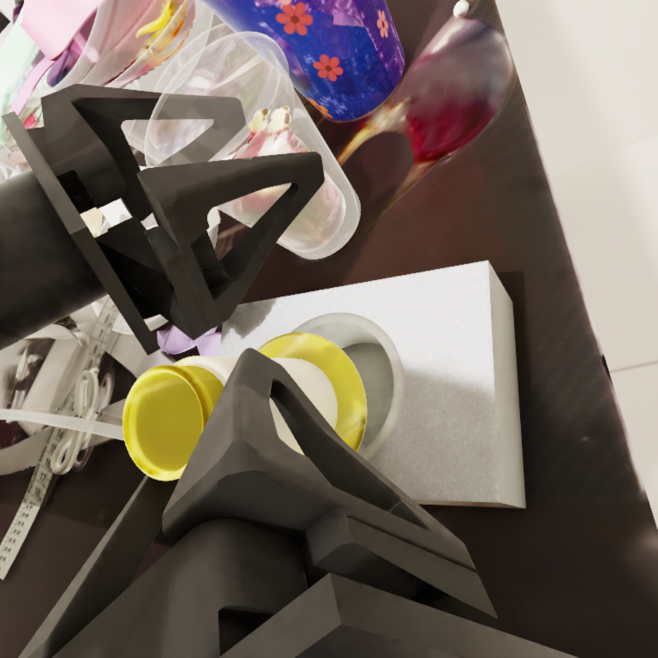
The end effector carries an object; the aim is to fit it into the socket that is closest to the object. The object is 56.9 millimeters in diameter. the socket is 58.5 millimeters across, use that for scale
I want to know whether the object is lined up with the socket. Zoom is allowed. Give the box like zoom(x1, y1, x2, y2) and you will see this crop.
zoom(150, 260, 500, 610)
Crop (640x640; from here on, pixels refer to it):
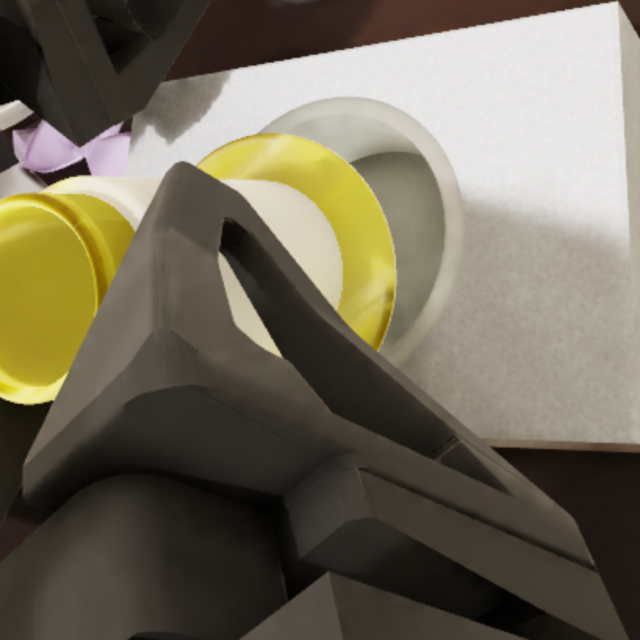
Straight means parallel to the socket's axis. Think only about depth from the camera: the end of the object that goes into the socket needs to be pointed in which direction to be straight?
Toward the camera
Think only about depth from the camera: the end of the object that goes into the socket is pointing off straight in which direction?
Away from the camera
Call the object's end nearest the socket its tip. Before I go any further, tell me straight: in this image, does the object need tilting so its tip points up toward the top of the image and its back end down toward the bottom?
No
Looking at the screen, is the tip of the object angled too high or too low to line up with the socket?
Too high
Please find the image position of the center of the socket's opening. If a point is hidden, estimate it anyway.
[321, 239]
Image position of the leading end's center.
[270, 271]
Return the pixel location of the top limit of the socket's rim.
[370, 117]
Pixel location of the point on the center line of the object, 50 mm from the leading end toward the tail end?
[107, 288]
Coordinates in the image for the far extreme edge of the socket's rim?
[224, 202]
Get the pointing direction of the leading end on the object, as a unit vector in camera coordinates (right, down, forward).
[0.47, 0.08, 0.88]
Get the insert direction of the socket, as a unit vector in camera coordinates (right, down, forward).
[0.49, 0.32, 0.81]
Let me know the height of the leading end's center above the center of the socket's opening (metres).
0.0143 m
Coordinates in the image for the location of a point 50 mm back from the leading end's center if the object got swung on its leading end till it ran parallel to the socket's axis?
[105, 211]
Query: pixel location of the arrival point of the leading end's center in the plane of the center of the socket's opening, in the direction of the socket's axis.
[305, 284]
